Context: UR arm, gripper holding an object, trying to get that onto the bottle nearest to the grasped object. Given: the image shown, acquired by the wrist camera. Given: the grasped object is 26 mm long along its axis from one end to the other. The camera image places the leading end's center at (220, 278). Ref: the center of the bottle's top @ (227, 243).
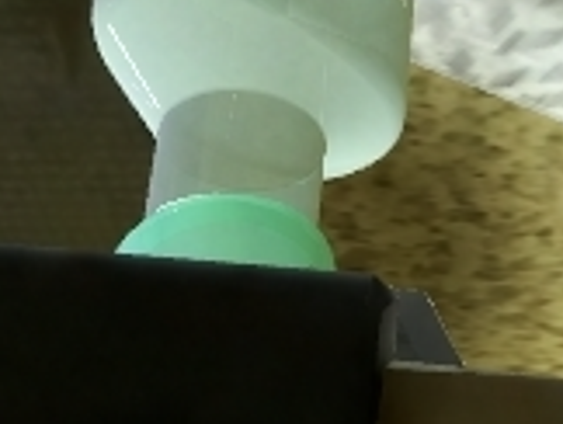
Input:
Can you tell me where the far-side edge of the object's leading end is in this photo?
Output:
(214, 358)
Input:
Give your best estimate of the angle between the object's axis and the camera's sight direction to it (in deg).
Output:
43°
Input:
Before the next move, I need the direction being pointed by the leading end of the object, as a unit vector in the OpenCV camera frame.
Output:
[0.03, -0.69, 0.73]
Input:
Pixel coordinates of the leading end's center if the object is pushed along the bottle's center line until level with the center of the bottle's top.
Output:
(226, 232)
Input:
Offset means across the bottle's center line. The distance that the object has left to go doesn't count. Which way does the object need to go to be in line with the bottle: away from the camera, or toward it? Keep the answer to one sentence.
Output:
It needs to go away from the camera.
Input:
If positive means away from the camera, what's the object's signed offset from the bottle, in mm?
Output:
-2.1 mm
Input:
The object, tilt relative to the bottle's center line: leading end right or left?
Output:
left
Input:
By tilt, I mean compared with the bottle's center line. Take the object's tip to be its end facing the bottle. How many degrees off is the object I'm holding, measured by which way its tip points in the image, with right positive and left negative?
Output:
-10°
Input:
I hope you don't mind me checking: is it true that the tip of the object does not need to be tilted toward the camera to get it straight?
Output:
No
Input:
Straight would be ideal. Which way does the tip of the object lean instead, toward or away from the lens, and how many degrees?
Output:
Away from the lens, 16°
